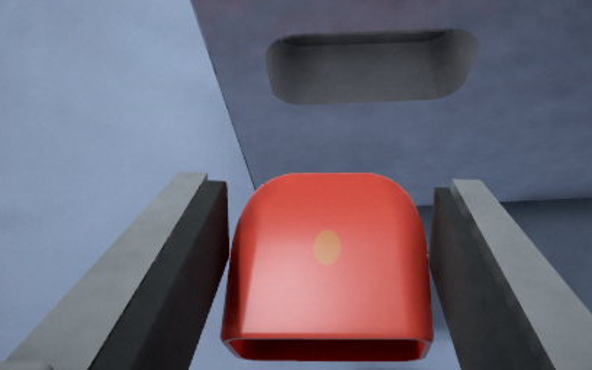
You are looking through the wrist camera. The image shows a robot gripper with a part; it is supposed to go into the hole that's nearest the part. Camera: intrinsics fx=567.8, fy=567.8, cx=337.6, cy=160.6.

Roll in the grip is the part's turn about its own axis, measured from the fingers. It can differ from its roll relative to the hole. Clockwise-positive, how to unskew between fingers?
+4°
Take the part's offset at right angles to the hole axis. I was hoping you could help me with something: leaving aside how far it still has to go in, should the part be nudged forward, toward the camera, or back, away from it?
forward
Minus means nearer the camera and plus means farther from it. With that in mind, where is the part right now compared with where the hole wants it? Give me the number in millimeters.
+5 mm
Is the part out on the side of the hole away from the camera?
Yes
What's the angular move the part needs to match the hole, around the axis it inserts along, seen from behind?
3 degrees clockwise
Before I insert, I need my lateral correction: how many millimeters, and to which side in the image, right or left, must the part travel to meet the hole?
8 mm, right
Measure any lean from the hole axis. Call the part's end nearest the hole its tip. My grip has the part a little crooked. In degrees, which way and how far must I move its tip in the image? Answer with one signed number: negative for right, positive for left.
3°
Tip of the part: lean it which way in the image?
Left
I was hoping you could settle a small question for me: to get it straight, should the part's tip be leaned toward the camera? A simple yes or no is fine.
Yes
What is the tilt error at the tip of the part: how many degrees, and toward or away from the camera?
7° away from the camera
